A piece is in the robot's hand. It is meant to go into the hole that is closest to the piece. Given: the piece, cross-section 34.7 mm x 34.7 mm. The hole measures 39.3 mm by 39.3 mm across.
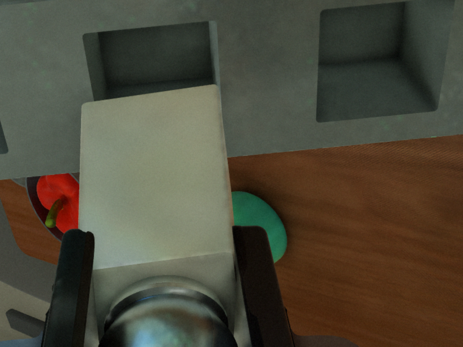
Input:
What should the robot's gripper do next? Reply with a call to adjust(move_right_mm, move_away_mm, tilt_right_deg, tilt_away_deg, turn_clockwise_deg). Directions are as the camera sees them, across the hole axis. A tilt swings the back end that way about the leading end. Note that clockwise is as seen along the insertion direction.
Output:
adjust(-0.2, -0.2, 0, 1, 3)
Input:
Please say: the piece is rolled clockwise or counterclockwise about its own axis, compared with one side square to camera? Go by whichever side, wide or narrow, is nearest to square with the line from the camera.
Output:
counterclockwise
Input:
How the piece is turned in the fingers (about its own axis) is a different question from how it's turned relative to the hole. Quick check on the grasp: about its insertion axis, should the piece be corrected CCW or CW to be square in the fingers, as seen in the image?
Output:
CW
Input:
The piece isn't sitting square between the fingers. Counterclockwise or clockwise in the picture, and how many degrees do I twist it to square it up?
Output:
Clockwise, 8°
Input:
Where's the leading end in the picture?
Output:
(159, 148)
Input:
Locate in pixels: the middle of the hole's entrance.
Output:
(156, 85)
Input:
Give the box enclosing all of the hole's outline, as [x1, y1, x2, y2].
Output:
[81, 20, 222, 144]
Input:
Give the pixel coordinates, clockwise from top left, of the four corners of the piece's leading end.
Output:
(80, 102), (217, 82), (231, 190), (107, 207)
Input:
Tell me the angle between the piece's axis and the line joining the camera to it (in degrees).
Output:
35
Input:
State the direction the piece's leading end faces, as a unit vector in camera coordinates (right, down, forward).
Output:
[-0.04, -0.54, 0.84]
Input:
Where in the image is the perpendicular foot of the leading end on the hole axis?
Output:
(158, 148)
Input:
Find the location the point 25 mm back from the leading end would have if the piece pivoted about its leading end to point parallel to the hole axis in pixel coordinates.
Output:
(162, 210)
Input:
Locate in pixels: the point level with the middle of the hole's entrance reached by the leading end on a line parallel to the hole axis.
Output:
(156, 86)
